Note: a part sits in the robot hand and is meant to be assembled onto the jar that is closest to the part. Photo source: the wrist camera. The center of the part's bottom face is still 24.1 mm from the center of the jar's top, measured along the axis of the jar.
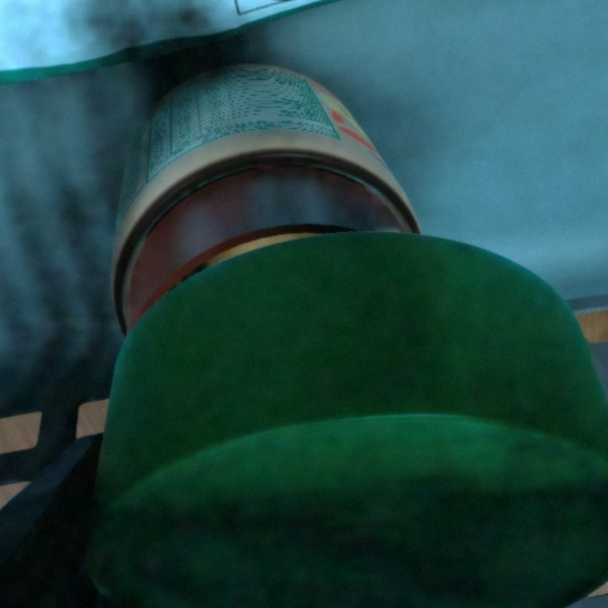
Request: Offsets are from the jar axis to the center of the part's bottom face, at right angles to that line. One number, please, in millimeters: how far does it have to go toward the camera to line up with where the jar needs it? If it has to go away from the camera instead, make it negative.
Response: -12.1 mm

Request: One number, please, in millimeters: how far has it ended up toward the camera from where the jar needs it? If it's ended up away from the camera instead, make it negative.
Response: +12.1 mm

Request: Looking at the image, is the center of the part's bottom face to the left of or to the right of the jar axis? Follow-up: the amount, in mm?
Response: right, 7.5 mm

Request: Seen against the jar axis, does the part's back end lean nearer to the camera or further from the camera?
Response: further

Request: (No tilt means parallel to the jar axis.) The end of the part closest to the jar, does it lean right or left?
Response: It leans right.
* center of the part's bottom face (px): [351, 400]
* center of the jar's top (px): [293, 366]
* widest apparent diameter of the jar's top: 331 px
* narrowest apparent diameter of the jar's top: 252 px
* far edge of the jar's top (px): [324, 472]
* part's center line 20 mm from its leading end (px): [363, 537]
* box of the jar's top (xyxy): [124, 223, 450, 480]
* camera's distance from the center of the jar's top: 13.3 cm
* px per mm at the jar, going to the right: 5.5
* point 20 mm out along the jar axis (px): [312, 449]
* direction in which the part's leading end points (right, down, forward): [-0.05, -0.68, 0.73]
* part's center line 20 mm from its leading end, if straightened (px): [387, 514]
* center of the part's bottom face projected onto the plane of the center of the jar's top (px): [320, 303]
